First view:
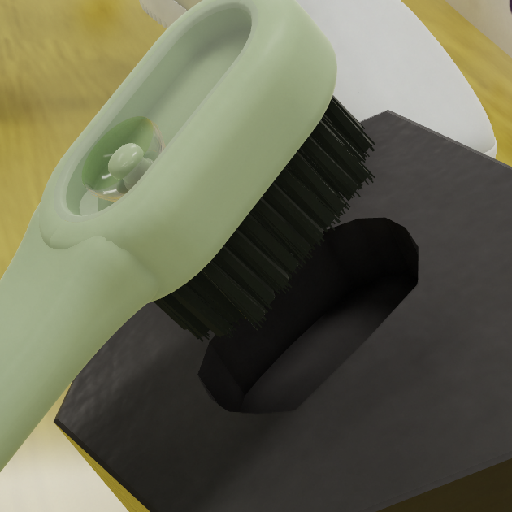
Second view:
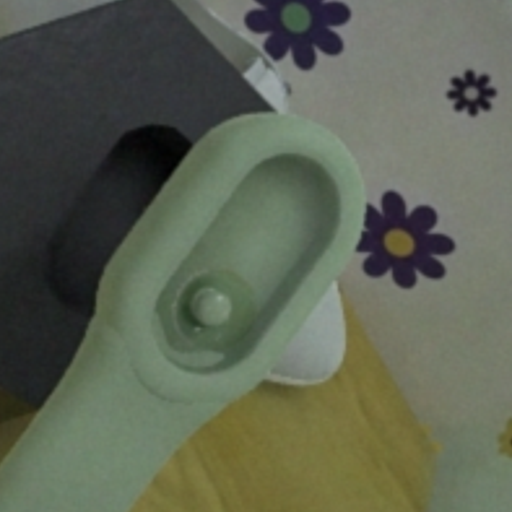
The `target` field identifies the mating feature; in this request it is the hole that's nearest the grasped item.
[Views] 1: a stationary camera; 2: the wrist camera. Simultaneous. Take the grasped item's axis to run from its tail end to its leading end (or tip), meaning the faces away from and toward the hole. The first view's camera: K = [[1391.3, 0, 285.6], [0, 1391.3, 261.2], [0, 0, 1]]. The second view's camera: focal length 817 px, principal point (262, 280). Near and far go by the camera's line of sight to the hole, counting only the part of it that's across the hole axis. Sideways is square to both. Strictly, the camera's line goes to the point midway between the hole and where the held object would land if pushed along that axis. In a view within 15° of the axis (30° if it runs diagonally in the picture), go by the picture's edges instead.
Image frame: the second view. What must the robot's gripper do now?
Swing the grasped item's tail end 5° up in the image and 13° away from the camera, pivoting on its leading end. Shift the grasped item 4.3 mm towards the camera. Then guide it straight in.
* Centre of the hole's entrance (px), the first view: (311, 312)
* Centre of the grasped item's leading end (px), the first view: (281, 233)
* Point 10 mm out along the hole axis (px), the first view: (295, 283)
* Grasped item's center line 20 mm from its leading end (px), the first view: (222, 174)
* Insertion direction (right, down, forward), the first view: [0.36, 0.64, 0.68]
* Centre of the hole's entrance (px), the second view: (130, 221)
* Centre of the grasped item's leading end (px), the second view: (193, 236)
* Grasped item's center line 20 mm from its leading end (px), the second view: (217, 249)
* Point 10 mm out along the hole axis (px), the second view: (146, 224)
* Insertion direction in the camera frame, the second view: [-0.57, -0.14, 0.81]
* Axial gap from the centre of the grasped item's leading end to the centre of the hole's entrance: 27.7 mm
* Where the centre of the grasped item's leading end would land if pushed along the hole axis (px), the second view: (143, 227)
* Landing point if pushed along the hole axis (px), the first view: (327, 316)
